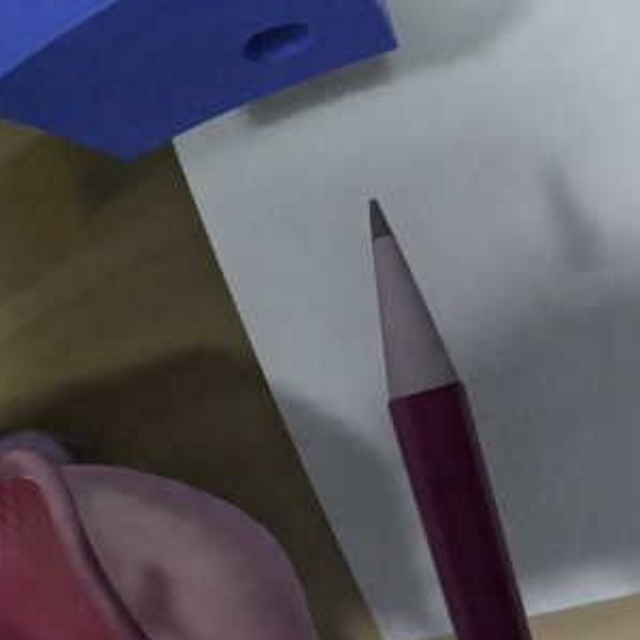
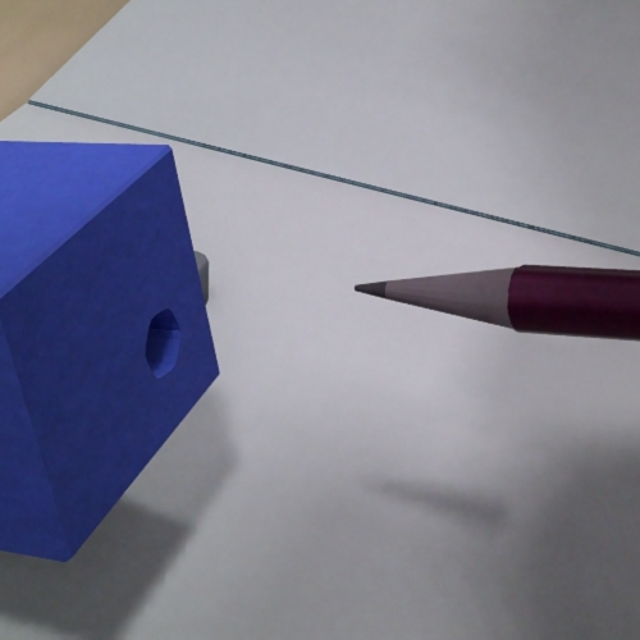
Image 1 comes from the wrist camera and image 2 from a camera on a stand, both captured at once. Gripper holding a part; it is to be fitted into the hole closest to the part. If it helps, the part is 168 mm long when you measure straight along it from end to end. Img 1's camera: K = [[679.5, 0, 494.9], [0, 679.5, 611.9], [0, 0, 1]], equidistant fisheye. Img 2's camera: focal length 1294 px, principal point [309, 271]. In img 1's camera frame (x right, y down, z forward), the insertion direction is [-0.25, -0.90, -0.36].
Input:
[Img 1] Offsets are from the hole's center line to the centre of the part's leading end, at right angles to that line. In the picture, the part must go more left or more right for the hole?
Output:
More left
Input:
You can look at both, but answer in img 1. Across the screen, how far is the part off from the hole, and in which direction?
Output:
5.2 mm to the right
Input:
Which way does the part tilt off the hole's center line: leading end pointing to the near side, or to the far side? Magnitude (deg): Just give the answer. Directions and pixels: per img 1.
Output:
Far side, 1 deg
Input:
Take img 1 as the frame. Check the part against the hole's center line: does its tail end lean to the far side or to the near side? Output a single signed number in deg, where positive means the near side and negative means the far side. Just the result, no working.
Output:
1
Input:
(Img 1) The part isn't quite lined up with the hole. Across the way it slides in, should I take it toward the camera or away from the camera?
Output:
away
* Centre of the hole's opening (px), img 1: [279, 43]
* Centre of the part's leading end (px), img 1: [372, 200]
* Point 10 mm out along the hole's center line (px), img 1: [297, 109]
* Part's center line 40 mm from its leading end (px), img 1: [472, 560]
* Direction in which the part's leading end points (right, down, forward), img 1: [-0.25, -0.90, -0.35]
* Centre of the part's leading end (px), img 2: [355, 288]
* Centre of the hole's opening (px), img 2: [163, 343]
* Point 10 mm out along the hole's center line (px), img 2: [229, 349]
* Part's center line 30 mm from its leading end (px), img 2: [590, 302]
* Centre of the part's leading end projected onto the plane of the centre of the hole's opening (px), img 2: [176, 275]
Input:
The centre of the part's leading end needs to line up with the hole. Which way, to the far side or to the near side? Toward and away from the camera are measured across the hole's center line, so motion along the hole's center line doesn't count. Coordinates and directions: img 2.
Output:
Near side
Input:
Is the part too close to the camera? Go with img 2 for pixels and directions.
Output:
No.
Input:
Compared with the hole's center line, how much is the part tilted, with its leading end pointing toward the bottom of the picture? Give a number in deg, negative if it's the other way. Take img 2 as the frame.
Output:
0
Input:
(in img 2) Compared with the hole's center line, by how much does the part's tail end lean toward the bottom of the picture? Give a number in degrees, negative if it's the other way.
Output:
0
